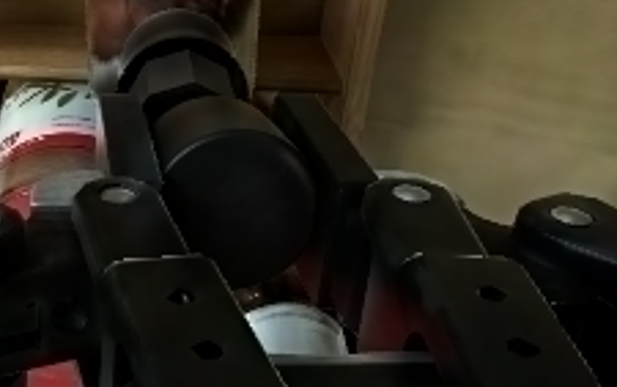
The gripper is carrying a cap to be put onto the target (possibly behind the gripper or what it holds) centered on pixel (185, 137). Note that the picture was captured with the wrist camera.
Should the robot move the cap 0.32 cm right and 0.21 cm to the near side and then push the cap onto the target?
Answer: No. That move goes the wrong way. Swing the cap's tail end 7° left and 7° to the far side, pivoting on its leading end. Shift the cap 0.32 cm left and 0.21 cm to the near side. Then push it straight on.
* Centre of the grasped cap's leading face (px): (209, 168)
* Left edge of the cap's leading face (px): (134, 184)
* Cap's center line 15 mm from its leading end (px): (227, 201)
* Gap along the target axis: 0.91 cm
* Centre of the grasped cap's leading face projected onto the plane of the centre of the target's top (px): (204, 144)
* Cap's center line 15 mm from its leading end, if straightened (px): (217, 213)
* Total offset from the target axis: 0.38 cm
